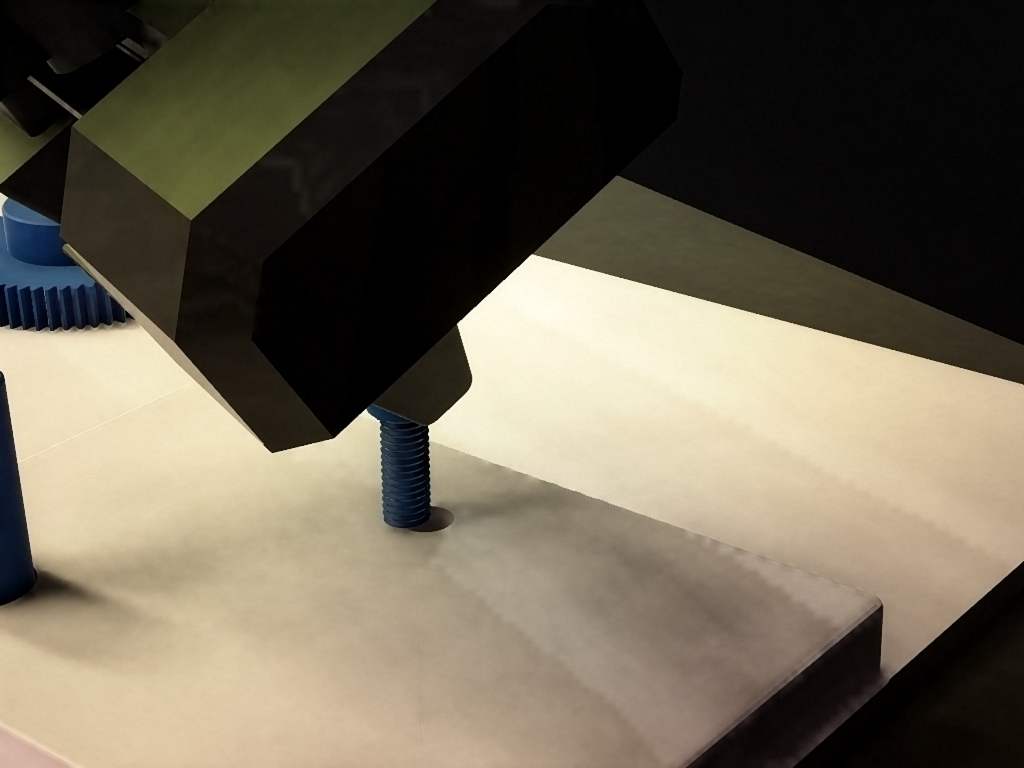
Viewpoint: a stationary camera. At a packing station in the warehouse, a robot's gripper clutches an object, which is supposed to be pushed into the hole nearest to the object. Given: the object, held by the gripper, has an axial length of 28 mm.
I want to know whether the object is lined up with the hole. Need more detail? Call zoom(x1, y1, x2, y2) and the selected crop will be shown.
zoom(320, 370, 520, 570)
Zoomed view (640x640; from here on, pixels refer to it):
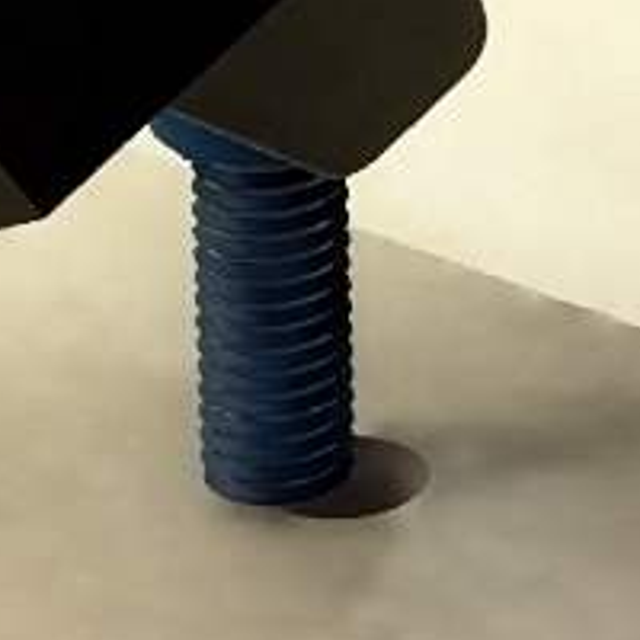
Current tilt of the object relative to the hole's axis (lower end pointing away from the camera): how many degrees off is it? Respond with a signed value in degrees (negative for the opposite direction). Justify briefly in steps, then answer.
Lower end at [278, 470]
10 mm back along its center line: [273, 299]
If it were straight, that would be at [267, 301]
The difference has a component of 1.2 px further from the camera
At about 8.72 px/mm, that's 1.2 / 8.72 = 0.1 mm
Its back end leans asin(0.1 / 10) = 1° that way, so its lower end points nearer to the camera
=> -1
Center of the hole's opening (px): [343, 474]
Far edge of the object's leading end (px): [276, 435]
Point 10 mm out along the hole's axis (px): [333, 306]
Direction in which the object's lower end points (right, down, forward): [0.00, 0.91, 0.40]
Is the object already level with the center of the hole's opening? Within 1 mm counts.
Yes
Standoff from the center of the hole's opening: 0.7 mm
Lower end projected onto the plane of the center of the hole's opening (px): [278, 482]
